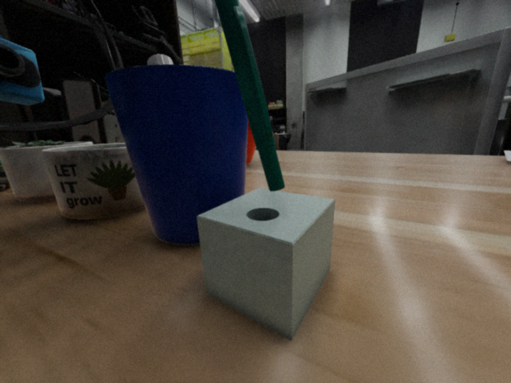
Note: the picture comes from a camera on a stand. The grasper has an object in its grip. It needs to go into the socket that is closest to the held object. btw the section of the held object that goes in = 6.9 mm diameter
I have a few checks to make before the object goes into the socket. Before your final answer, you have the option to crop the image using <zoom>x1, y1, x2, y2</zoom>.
<zoom>210, 90, 380, 260</zoom>
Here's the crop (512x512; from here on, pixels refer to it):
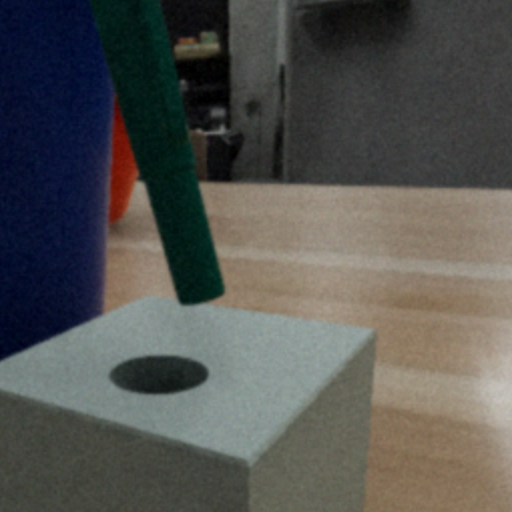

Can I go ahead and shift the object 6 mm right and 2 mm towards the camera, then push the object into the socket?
Not yet. That move goes the wrong way. Swing the object's rear end 13.7° right and 8.7° towards the camera, pivoting on its leading end. Move the object 6 mm left and 2 mm towards the camera. Then slide it straight in.
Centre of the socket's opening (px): (158, 373)
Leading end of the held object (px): (202, 300)
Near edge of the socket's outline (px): (157, 394)
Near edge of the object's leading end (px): (202, 304)
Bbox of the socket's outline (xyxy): [109, 355, 208, 394]
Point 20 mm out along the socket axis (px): (153, 214)
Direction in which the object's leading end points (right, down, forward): [0.26, 0.96, 0.12]
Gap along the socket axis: 9 mm
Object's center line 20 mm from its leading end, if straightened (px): (201, 134)
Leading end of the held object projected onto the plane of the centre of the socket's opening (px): (203, 365)
